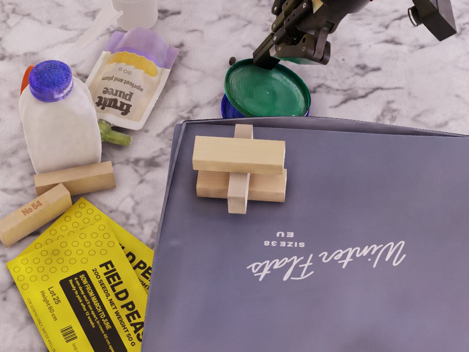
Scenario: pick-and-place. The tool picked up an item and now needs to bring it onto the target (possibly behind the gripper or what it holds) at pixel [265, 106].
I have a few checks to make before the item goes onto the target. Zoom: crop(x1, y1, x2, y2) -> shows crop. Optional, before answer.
crop(180, 10, 360, 190)
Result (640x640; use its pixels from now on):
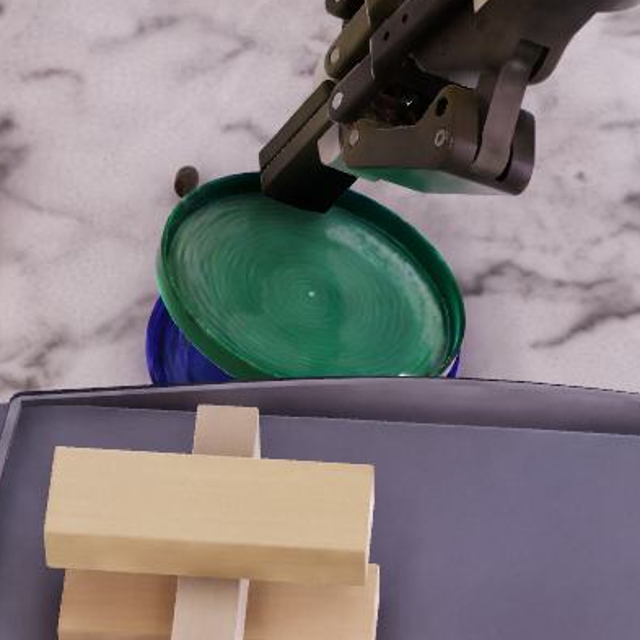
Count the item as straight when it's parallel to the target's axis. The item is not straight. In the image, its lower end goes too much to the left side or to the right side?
left
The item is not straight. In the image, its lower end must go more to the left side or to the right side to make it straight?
right
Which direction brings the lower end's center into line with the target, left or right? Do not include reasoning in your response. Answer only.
Left
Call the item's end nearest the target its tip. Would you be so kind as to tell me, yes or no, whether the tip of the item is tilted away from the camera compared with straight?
No
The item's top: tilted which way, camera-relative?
Away from the camera.
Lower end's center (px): (306,300)
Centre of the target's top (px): (302,342)
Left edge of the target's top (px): (144,346)
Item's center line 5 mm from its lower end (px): (311,288)
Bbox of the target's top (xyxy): [146, 222, 457, 469]
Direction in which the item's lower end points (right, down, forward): [-0.28, 0.65, 0.71]
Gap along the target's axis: 19.1 mm
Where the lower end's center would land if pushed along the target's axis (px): (307,342)
